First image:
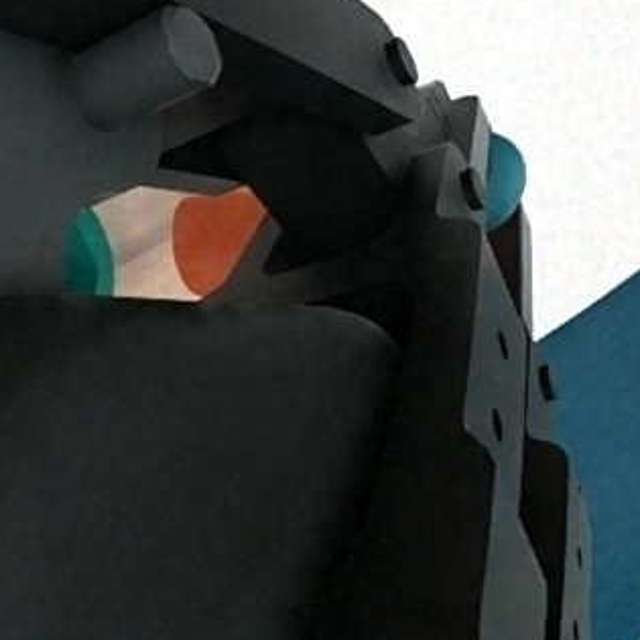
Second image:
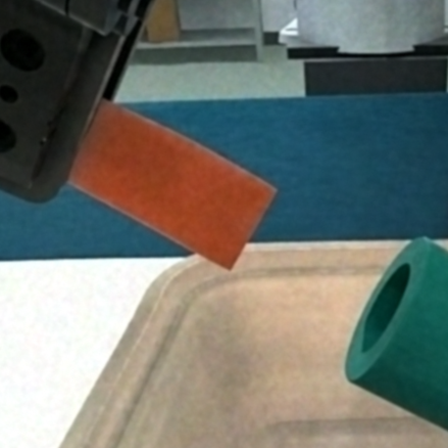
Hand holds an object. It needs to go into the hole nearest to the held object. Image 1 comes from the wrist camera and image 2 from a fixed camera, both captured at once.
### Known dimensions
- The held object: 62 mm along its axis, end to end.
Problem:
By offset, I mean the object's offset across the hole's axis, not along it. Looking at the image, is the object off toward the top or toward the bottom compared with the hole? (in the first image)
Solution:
It's off toward the bottom of the image.

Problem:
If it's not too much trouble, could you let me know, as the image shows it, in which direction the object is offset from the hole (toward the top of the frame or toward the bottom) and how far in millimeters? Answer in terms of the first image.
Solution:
Toward the bottom of the frame, 1.7 mm

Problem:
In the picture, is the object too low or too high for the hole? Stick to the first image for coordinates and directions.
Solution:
It's too low in the picture.

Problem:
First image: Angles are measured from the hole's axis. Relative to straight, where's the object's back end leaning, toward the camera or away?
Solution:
It's leaning away from the camera.

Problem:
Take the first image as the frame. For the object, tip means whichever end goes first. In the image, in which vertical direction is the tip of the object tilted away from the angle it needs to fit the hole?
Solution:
Up

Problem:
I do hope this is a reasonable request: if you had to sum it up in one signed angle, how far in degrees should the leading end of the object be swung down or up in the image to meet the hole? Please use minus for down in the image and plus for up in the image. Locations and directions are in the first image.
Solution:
-1.6°

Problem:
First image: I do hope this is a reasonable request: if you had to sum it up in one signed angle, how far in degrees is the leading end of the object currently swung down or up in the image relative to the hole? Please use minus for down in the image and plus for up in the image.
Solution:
+1.6°
